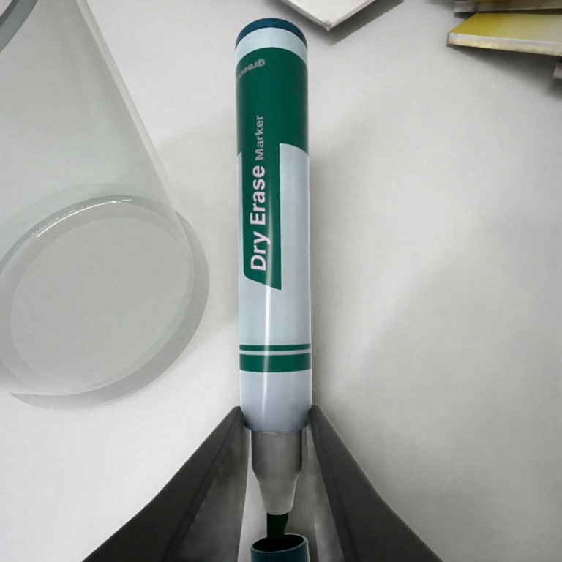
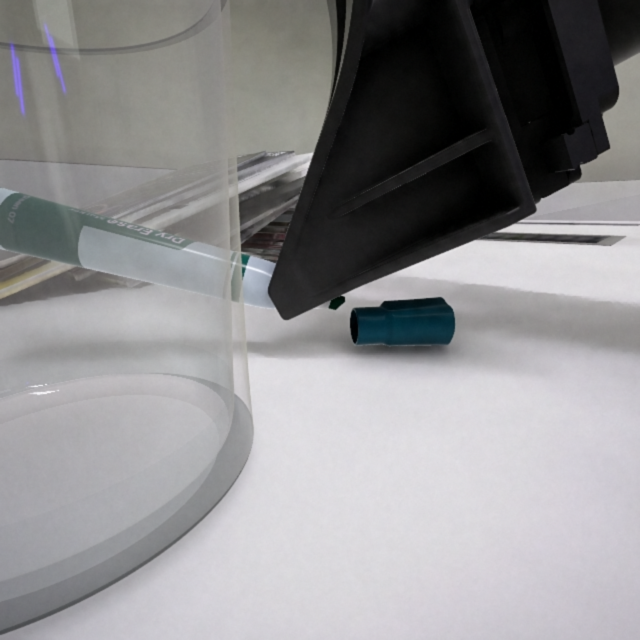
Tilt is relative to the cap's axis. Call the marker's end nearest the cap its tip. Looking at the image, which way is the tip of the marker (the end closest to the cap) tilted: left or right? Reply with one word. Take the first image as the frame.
left
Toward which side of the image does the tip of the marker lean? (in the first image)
Left
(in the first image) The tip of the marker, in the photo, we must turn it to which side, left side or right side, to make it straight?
right
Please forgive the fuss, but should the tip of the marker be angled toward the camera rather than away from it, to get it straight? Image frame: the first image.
Yes
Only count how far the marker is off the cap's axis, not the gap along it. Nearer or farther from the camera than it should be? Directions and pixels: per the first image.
nearer
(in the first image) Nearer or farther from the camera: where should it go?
farther
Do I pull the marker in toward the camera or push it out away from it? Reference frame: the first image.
Push it out away from the camera, 9.2 mm.
